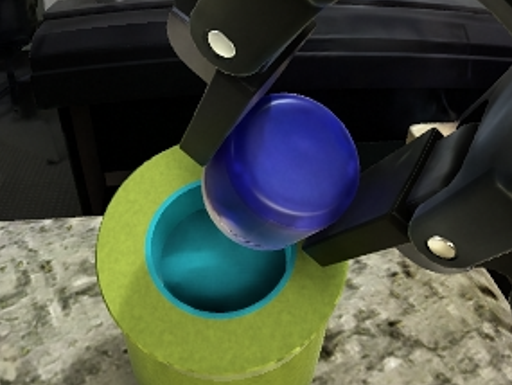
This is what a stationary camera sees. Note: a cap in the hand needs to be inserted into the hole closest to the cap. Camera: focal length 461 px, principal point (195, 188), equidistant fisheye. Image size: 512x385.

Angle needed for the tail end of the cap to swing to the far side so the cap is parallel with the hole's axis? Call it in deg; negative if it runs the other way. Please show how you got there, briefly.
Leading end at (262, 188)
20 mm back along its center line: (294, 160)
If it were straight, that would be at (265, 142)
The difference has a component of 14.8 px to the near side
At about 4.12 px/mm, that's 14.8 / 4.12 = 3.6 mm
Its tail end leans asin(3.6 / 20) = 10° that way, so its leading end points to the far side
So: +10
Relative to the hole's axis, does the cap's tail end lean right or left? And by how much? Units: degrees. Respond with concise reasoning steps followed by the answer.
Leading end at (262, 188)
20 mm back along its center line: (294, 160)
If it were straight, that would be at (265, 142)
The difference has a component of 28.3 px right
At about 4.83 px/mm, that's 28.3 / 4.83 = 5.9 mm
Its tail end leans asin(5.9 / 20) = 17° that way, so its leading end points left
So: 17° right
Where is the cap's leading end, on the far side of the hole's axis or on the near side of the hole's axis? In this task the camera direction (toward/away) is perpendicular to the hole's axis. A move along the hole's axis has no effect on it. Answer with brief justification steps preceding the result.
Leading end at (262, 188), hole at (220, 243)
Gap along the axis ≈ 8.0 mm
Pushed straight in, it lands at (261, 202)
Its miss has a component of 39.9 px to the far side
Scale that way ≈ 3.61 px/mm
Offset = 39.9 / 3.61 = 11.1 mm
So: far side
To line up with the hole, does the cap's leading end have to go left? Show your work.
Leading end at (262, 188), hole at (220, 243)
Gap along the axis ≈ 8.0 mm
Pushed straight in, it lands at (261, 202)
Its miss has a component of 42.1 px right
Scale that way ≈ 3.93 px/mm
Offset = 42.1 / 3.93 = 10.7 mm
So: yes
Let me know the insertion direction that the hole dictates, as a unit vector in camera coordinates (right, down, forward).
[0.10, 0.47, 0.88]
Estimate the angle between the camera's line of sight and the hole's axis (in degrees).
21
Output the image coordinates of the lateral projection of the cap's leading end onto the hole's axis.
(218, 231)
